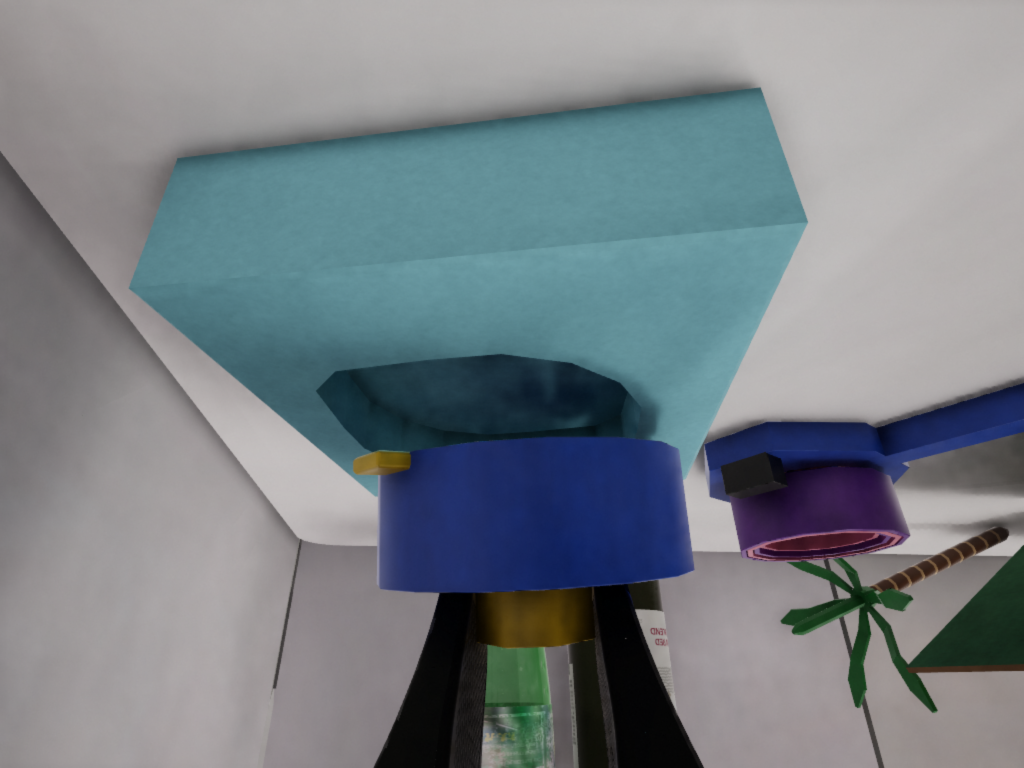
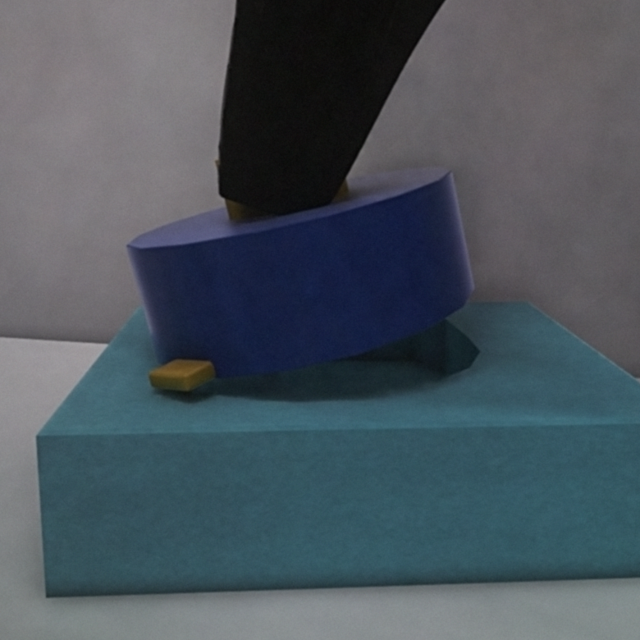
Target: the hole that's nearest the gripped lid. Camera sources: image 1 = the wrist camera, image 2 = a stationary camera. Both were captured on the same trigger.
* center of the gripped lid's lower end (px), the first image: (527, 462)
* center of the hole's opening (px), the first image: (493, 429)
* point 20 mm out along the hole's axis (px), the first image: (493, 508)
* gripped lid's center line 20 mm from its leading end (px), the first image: (532, 547)
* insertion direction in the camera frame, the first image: [-0.02, -0.88, 0.47]
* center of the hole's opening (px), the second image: (323, 345)
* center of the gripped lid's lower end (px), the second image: (316, 318)
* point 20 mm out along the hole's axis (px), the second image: (323, 262)
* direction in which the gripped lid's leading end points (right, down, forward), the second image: [0.22, 0.96, 0.20]
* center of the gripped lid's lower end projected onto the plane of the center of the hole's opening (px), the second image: (316, 354)
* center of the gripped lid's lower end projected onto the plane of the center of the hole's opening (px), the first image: (526, 430)
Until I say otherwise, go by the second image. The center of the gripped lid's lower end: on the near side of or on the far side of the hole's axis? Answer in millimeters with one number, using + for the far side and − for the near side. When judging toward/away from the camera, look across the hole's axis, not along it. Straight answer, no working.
-8
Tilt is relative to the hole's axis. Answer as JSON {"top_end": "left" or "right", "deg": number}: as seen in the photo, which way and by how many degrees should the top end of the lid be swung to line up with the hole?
{"top_end": "right", "deg": 12.8}
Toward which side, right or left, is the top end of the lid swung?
left
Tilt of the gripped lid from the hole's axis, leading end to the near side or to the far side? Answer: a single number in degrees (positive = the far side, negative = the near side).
1.0
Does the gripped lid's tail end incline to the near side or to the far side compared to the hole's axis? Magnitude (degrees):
near side, 1.0°
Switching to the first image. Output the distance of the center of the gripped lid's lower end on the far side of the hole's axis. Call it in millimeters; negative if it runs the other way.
1
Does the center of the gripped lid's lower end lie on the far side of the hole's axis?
yes
